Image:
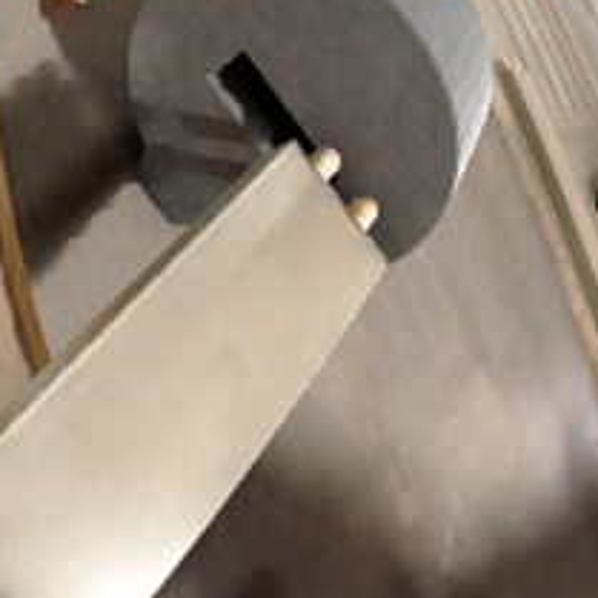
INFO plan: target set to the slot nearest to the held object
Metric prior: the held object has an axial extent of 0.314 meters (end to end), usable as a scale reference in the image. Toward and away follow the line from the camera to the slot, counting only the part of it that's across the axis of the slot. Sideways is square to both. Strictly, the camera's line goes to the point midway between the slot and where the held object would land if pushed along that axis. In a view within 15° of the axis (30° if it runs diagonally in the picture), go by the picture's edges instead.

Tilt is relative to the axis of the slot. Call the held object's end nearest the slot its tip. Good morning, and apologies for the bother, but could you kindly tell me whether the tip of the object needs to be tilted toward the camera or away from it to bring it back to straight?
Away
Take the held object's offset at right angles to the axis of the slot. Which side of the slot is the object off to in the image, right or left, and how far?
Right, 29 mm
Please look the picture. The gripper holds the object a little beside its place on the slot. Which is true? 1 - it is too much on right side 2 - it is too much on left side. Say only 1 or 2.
1
